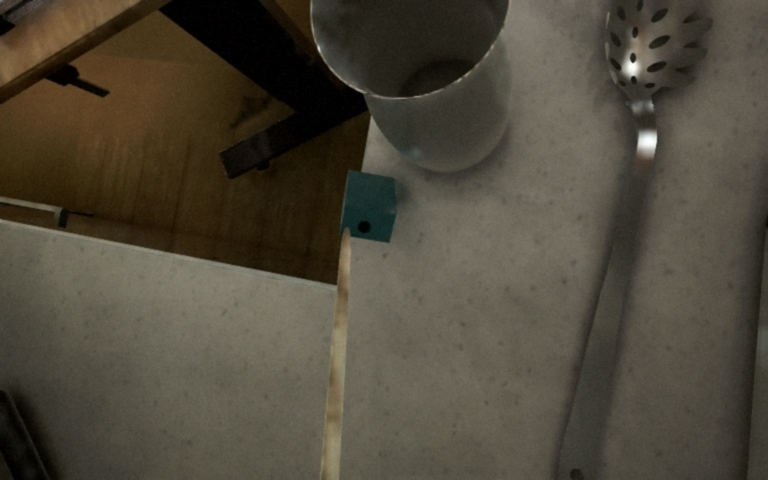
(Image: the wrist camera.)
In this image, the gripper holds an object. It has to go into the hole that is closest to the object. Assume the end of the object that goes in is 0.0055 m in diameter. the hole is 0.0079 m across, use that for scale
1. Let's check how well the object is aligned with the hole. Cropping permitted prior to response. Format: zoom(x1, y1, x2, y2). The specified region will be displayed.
zoom(290, 180, 390, 280)
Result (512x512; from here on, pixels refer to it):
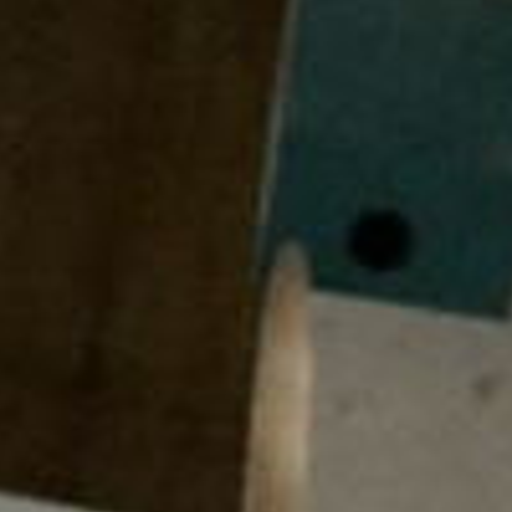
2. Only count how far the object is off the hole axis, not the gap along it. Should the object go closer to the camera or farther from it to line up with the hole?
Farther
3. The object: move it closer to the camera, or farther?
Farther
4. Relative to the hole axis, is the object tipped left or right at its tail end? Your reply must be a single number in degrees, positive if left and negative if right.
-1
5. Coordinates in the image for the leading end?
(292,249)
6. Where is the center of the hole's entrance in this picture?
(381,241)
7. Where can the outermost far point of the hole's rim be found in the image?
(378,271)
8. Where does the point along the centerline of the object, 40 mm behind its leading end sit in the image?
(276,464)
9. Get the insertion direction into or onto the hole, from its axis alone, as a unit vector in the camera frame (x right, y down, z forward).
[-0.01, -0.54, 0.84]
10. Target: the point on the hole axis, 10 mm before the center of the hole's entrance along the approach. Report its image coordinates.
(379,288)
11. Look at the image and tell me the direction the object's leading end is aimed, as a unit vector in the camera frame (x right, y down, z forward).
[-0.02, -0.54, 0.84]
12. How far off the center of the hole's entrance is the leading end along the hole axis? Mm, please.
7.2 mm
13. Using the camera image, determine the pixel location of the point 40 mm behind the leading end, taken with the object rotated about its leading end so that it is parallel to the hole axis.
(272,463)
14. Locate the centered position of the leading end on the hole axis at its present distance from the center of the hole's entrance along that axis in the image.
(379,274)
